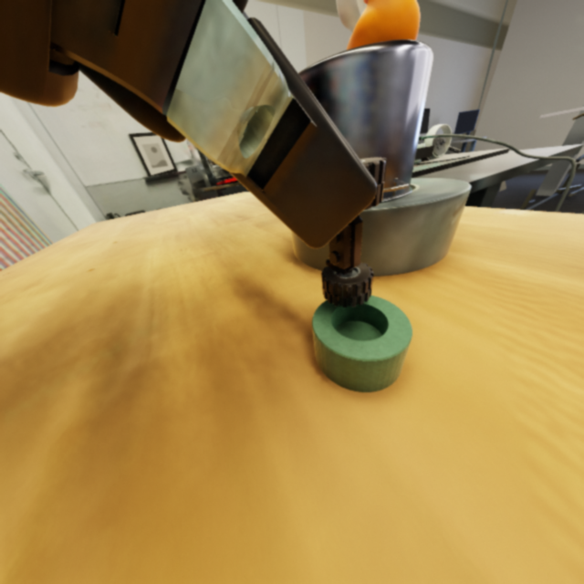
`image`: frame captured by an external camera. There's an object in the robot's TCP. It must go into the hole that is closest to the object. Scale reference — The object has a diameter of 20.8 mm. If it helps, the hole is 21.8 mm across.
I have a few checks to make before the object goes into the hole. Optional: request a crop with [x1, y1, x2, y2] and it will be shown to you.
[230, 200, 410, 380]
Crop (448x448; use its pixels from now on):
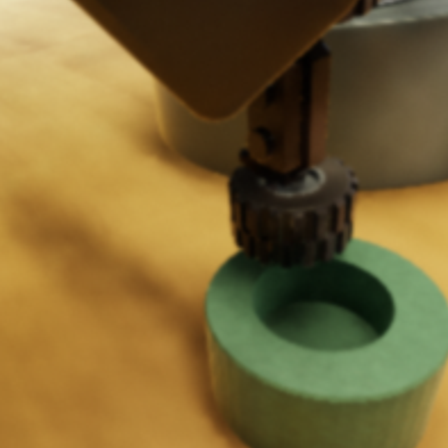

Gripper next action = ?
Tilt the object's back end 3° farther from the camera, pivoting on its leading end. Move the object 5.5 mm right and 12.1 mm closer to the camera. Then push it straight in.
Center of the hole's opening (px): (320,298)
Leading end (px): (289,231)
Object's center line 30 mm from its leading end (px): (292,66)
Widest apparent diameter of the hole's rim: 144 px
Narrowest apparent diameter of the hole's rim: 93 px
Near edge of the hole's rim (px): (319,350)
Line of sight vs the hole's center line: 47°
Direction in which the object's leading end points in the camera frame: [0.16, 0.79, 0.60]
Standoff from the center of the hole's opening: 4.4 mm
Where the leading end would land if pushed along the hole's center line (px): (289,251)
